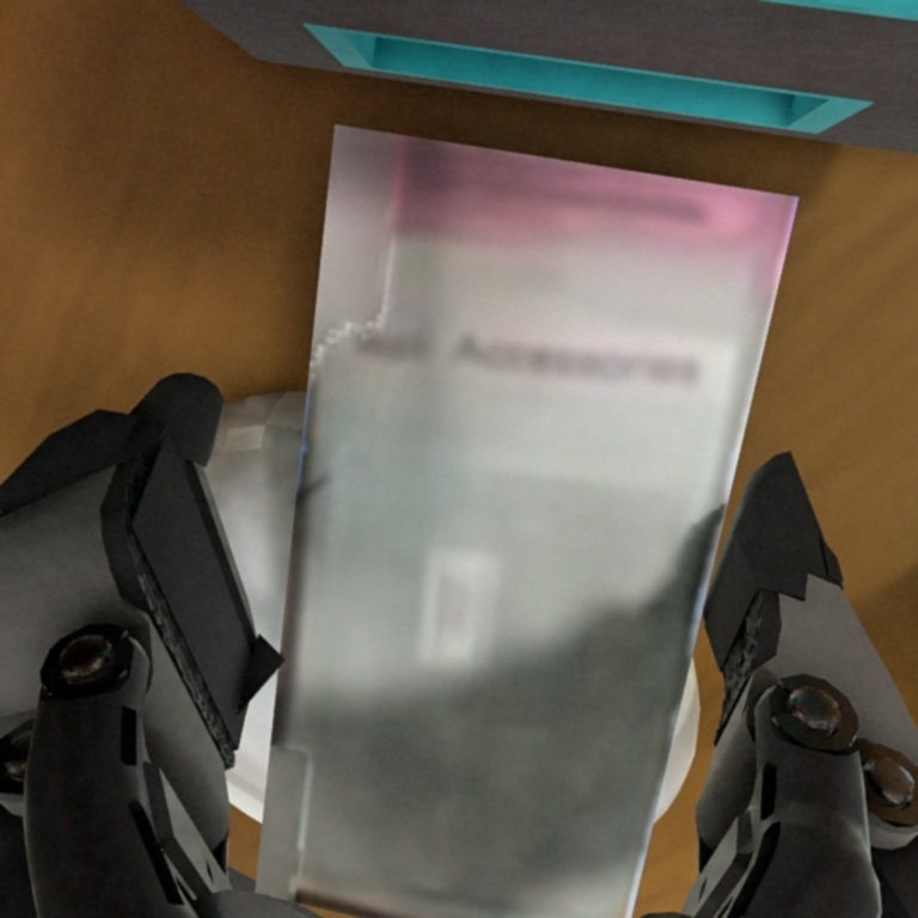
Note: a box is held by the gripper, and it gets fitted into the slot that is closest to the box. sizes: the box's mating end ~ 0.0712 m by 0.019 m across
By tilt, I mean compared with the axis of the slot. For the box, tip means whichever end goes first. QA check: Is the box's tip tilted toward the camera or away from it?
The tip is tilted 4° away from the camera.
